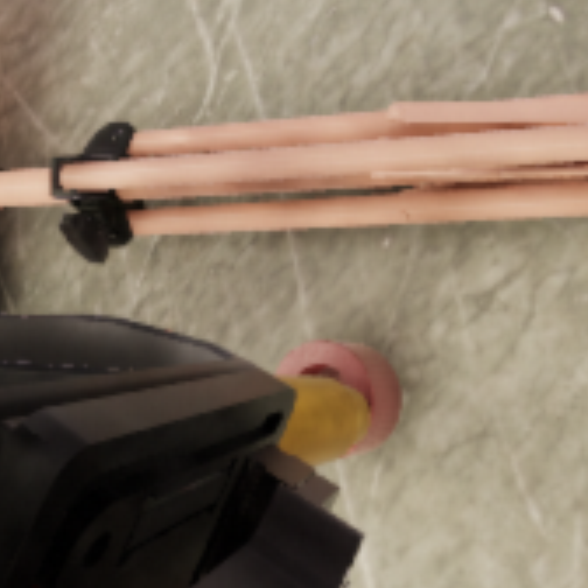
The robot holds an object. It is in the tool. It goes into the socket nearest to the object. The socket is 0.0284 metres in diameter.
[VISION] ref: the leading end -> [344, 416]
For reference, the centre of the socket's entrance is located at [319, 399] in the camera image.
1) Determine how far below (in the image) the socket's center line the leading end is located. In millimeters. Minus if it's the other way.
7.3
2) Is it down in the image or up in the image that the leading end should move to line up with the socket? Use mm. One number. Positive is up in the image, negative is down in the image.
7.3
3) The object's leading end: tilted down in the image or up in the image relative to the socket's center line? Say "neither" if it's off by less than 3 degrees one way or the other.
neither
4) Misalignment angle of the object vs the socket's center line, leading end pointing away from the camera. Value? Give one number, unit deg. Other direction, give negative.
0
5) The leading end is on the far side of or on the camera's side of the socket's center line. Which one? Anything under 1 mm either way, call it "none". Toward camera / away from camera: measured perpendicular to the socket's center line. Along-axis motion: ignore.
Camera's side
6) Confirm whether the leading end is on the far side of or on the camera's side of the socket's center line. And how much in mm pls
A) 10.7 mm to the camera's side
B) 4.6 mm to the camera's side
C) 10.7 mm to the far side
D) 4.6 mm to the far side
A
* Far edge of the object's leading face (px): [318, 418]
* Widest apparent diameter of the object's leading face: 61 px
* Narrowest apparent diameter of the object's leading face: 52 px
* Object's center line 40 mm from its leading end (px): [297, 422]
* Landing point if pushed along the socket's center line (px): [345, 415]
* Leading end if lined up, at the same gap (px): [318, 399]
